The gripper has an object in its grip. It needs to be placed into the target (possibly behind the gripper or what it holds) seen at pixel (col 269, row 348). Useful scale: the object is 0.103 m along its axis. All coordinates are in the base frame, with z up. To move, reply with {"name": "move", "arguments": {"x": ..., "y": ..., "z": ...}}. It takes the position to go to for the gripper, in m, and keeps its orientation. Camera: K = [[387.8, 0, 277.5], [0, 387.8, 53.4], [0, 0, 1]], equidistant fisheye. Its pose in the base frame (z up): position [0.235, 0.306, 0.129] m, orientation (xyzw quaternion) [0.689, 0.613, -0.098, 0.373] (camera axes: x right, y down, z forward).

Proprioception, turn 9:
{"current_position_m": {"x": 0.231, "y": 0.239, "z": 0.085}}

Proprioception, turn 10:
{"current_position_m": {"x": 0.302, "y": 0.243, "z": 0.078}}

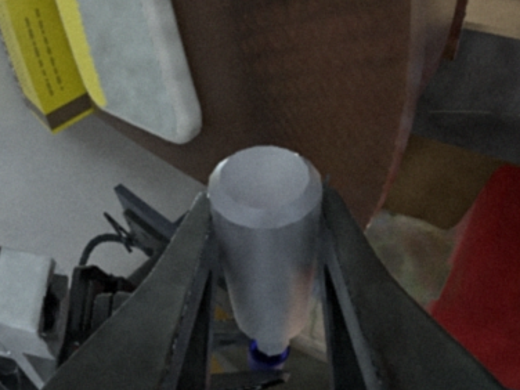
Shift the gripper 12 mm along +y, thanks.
{"name": "move", "arguments": {"x": 0.302, "y": 0.255, "z": 0.078}}

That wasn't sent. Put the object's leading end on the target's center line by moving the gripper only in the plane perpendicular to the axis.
{"name": "move", "arguments": {"x": 0.302, "y": 0.243, "z": 0.079}}
